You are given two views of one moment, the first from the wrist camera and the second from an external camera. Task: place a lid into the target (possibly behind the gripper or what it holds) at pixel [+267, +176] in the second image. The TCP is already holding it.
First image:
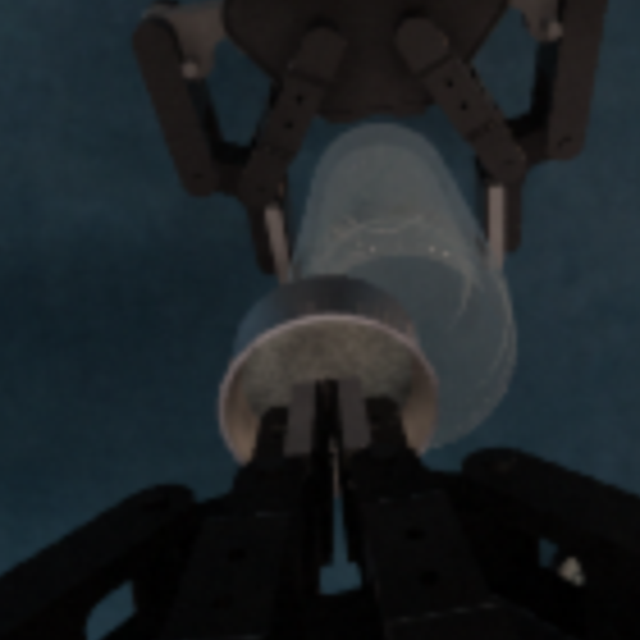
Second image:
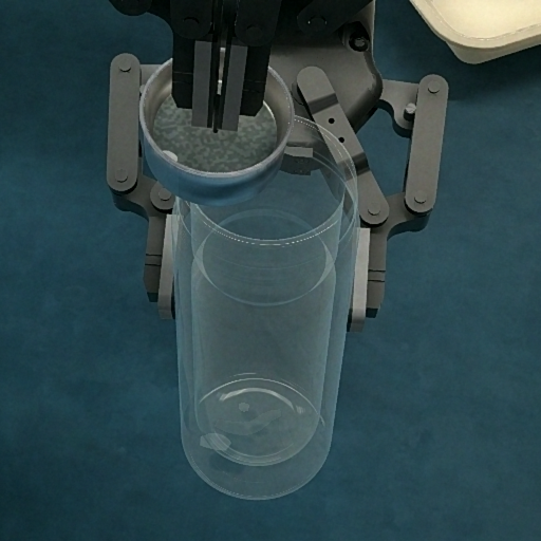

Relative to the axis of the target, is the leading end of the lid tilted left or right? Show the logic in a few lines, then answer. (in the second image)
Leading end at x=214, y=146
30 mm back along its center line: x=218, y=95
If it were straight, that would be at x=214, y=84
The difference has a component of 4.7 px right
At about 3.11 px/mm, that's 4.7 / 3.11 = 1.5 mm
Its tail end leans asin(1.5 / 30) = 3° that way, so its leading end points left
So: Left
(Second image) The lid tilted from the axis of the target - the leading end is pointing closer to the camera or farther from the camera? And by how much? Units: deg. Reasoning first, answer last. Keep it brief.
Leading end at x=214, y=146
30 mm back along its center line: x=218, y=95
If it were straight, that would be at x=214, y=84
The difference has a component of 10.6 px closer to the camera
At about 2.25 px/mm, that's 10.6 / 2.25 = 4.7 mm
Its tail end leans asin(4.7 / 30) = 9° that way, so its leading end points farther from the camera
So: Farther, 9°
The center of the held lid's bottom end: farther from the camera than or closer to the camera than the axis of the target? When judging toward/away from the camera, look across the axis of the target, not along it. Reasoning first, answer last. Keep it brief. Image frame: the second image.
The second image: leading end at x=214, y=146, target at x=267, y=176
The first image: leading end at x=326, y=357, target at x=400, y=352
Let g be the gap along the axis, d the offset away from the second image's camera, and s the offset to the right in the second image
s ≈ -18.5 mm
In the second image it looks 9.5 mm out along the axis: 0.65 g + 0.76 d + 0.02 s = 9.5
In the first image it looks -0.9 mm out along the axis: 0.43 g - 0.9 d - 0.03 s = -0.9
Solving: g = 8.5 mm, d = 5.7 mm
So: Farther
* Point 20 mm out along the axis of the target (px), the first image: x=405, y=388
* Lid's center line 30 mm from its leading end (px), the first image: x=332, y=435
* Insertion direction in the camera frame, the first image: [0.01, -0.25, 0.97]
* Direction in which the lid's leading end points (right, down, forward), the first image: [-0.06, -0.39, 0.92]
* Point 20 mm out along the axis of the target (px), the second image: x=269, y=137
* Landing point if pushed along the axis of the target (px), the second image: x=214, y=163
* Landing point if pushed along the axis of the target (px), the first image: x=328, y=343
